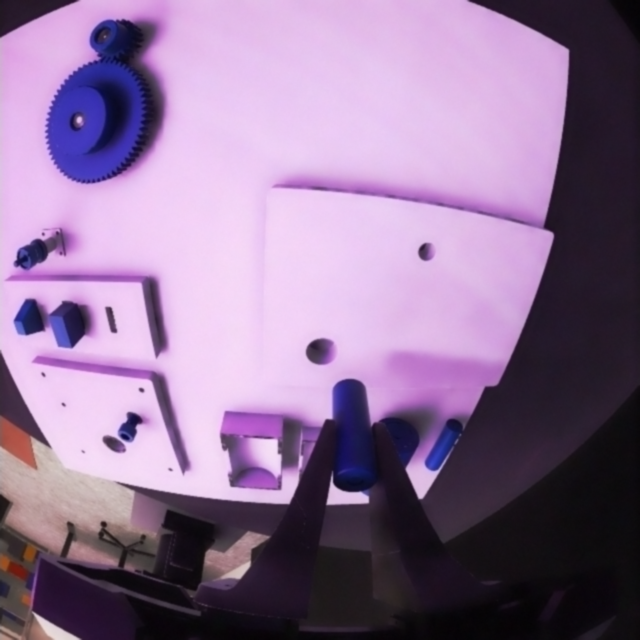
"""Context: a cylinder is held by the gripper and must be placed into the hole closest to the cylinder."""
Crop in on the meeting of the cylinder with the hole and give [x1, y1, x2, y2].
[190, 300, 410, 520]
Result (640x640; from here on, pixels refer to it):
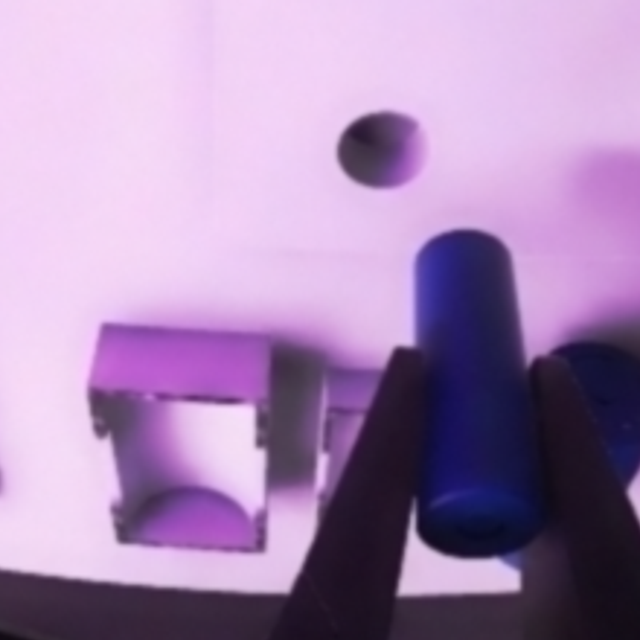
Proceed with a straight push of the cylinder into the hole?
No. Tilt the cylinder's tail end 4° to the right and 2° further from the camera, pivoting on its leading end. Shift the cylinder 10.3 mm to the left and 3.2 mm nearer to the camera. Then slide it straight in.
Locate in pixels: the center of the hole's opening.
(384, 151)
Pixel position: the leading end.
(463, 266)
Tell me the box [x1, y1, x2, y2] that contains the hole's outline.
[337, 112, 431, 188]
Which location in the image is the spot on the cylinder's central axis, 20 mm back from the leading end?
(469, 357)
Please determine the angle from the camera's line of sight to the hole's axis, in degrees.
36
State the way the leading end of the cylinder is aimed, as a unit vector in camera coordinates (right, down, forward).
[0.02, -0.47, 0.88]
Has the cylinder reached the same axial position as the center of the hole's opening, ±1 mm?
no
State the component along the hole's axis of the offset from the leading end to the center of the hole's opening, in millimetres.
29.2
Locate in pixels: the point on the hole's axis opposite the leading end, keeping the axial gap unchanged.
(395, 260)
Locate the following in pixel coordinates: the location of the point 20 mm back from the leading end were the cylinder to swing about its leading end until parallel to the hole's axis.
(479, 360)
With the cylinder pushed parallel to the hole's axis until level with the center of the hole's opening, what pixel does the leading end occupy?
(443, 157)
